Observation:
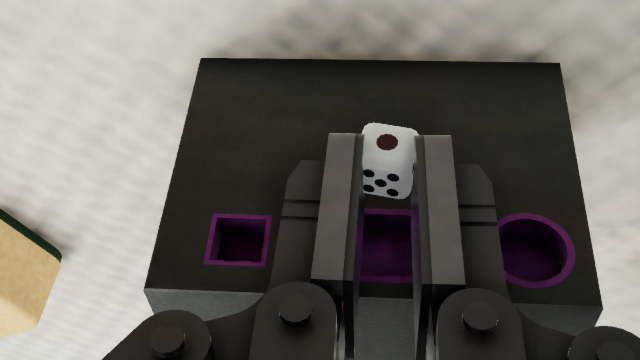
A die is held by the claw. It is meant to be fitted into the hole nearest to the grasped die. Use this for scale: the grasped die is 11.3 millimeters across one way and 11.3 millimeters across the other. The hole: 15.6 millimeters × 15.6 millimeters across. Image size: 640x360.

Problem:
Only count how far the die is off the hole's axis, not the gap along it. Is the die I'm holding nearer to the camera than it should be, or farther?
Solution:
It's farther than it should be.
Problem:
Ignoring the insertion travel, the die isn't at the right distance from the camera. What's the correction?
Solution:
Bring it closer to the camera.
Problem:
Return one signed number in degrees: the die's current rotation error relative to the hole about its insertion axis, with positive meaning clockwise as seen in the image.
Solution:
10.7
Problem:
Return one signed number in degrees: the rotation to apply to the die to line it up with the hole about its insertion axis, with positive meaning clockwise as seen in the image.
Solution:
-10.7
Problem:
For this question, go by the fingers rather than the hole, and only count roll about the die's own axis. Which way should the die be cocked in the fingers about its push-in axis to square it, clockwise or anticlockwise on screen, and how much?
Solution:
anticlockwise, 10.8°
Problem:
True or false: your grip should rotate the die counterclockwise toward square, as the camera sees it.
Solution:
True
